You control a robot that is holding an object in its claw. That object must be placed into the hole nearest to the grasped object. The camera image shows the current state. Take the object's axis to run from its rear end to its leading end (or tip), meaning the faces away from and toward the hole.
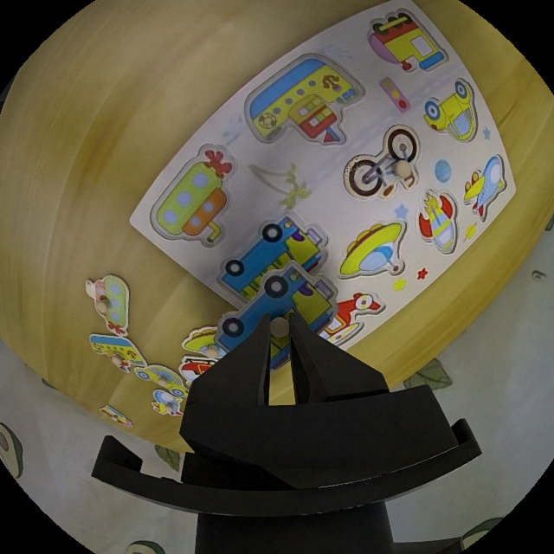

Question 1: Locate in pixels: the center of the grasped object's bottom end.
(278, 319)
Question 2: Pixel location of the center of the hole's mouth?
(274, 264)
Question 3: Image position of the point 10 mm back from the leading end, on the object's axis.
(278, 325)
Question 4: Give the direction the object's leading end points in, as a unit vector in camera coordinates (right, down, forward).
[-0.04, -0.21, 0.98]
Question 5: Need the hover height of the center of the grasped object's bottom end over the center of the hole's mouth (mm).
32.3 mm
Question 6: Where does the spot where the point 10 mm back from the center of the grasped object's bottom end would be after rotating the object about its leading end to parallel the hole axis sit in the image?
(279, 329)
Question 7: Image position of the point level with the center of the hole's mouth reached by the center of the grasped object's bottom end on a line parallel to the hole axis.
(275, 291)
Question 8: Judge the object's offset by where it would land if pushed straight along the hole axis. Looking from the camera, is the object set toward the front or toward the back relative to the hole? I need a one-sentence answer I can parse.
It is set toward the back.
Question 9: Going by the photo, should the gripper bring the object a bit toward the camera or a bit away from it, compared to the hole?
A bit toward the camera, 22.0 mm.
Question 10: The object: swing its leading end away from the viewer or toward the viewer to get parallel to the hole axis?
Toward
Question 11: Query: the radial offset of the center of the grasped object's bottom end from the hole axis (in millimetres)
22.0 mm
